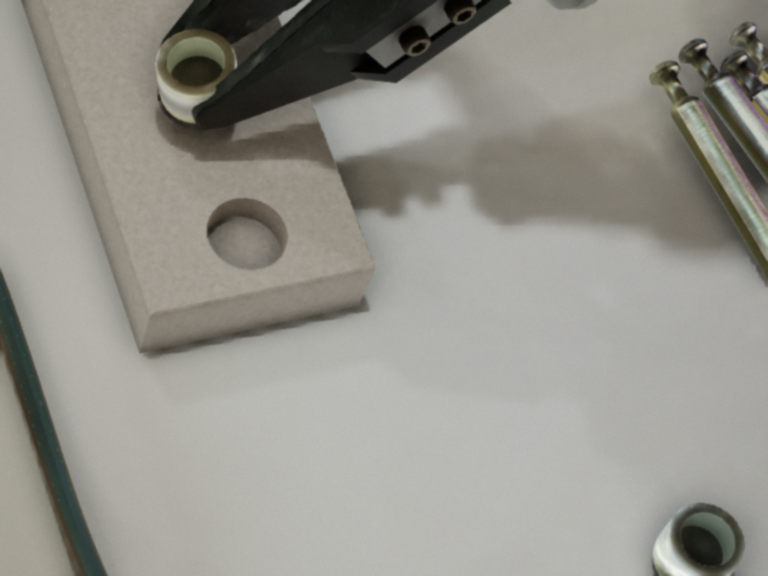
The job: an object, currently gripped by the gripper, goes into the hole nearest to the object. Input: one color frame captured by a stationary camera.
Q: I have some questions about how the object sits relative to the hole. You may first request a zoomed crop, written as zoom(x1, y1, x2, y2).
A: zoom(90, 10, 270, 190)
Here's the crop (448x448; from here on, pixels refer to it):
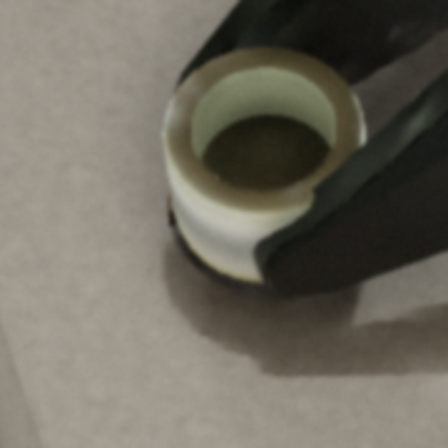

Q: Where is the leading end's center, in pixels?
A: (271, 211)

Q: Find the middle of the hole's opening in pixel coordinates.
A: (266, 213)

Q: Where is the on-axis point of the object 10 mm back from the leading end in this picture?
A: (264, 140)

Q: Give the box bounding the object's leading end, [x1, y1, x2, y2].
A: [177, 131, 365, 292]

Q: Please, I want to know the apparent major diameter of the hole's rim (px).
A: 200 px

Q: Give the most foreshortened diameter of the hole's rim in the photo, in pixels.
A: 164 px

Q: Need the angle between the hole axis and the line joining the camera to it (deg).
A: 34 degrees

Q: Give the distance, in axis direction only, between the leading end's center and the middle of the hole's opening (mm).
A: 7.1 mm

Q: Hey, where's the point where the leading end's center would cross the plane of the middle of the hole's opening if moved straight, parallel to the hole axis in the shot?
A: (257, 261)

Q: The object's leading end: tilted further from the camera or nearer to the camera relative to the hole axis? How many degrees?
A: further, 4 degrees

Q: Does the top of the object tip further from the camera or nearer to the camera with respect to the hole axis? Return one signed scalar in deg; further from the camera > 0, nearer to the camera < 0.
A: -4

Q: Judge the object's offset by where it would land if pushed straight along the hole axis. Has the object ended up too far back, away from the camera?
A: No

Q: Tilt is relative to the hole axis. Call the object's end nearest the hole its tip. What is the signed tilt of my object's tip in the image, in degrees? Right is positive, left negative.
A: 11°

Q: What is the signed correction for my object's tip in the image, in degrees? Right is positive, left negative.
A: -11°
